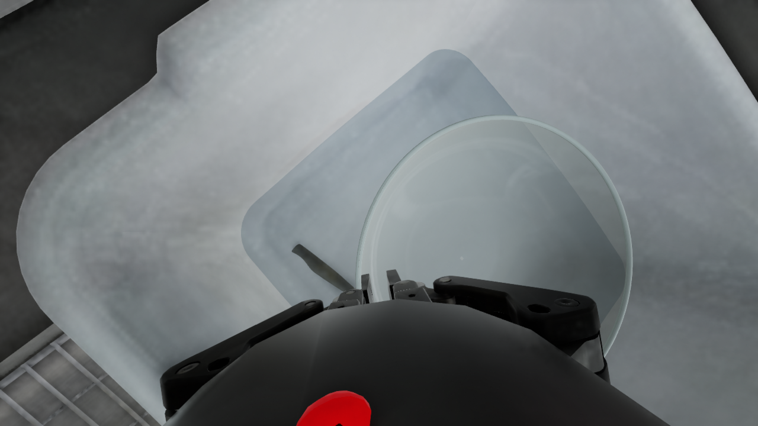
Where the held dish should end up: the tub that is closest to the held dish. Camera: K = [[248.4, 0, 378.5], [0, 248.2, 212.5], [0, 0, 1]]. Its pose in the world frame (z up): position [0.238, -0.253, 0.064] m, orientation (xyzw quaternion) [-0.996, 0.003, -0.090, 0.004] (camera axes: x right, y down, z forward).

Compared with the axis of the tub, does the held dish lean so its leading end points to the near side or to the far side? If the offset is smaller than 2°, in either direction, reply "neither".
neither

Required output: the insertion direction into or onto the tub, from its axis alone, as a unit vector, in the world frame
[0.00, 0.00, -1.00]
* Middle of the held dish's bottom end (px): [455, 251]
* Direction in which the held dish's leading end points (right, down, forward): [-0.19, -0.01, 0.98]

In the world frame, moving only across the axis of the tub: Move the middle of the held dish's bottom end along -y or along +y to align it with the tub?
-y

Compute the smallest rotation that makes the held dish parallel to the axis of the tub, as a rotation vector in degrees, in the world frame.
[-1, 0, 0]

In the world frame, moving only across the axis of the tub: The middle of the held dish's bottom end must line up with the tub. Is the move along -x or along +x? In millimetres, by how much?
14.4 mm +x
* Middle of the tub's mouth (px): [469, 259]
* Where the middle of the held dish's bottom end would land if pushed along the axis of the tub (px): [453, 251]

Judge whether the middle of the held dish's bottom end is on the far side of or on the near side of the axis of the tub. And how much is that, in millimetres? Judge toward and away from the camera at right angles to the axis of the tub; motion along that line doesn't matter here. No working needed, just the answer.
16.2 mm to the near side

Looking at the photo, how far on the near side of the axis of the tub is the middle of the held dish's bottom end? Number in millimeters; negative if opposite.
16.2
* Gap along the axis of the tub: 3.3 mm
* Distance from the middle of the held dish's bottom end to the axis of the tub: 16.5 mm
